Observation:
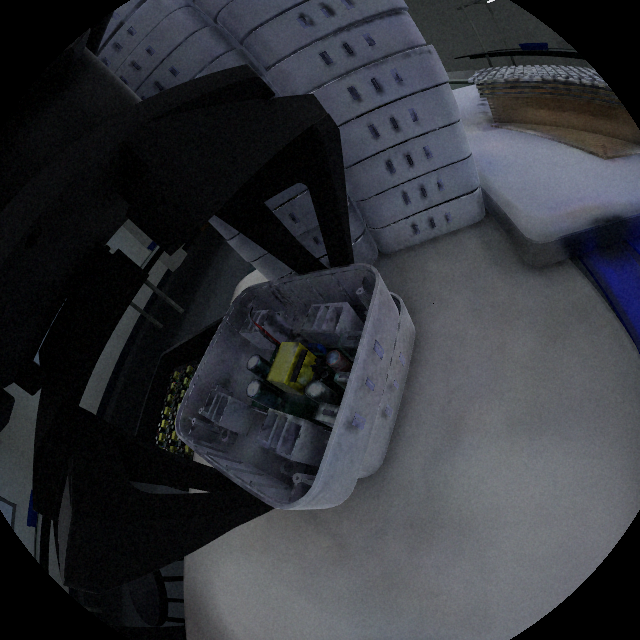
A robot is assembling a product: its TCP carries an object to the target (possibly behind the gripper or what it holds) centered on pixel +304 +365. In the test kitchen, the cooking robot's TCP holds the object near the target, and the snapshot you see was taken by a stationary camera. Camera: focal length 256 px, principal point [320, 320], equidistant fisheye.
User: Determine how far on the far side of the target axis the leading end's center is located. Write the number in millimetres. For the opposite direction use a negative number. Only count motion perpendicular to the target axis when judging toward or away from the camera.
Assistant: -8.8
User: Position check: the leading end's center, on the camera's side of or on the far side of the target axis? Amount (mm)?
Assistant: 8.8 mm to the camera's side
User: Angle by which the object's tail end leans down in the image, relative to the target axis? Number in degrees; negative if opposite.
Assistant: 0
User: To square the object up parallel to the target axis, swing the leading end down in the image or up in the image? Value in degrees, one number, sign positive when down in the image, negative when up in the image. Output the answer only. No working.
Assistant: 0
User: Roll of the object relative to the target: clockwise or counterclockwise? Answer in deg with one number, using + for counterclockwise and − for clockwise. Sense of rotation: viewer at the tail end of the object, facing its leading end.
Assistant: 1
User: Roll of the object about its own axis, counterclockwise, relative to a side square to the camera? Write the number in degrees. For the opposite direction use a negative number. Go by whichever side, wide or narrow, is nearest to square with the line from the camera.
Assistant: 17
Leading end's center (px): [290, 383]
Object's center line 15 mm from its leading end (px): [269, 370]
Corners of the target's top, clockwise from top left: [279, 300], [408, 288], [354, 485], [220, 423]
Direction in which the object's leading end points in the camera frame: [0.53, 0.56, 0.64]
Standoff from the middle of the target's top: 9.0 mm
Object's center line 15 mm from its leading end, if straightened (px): [269, 369]
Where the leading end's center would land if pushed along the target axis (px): [301, 391]
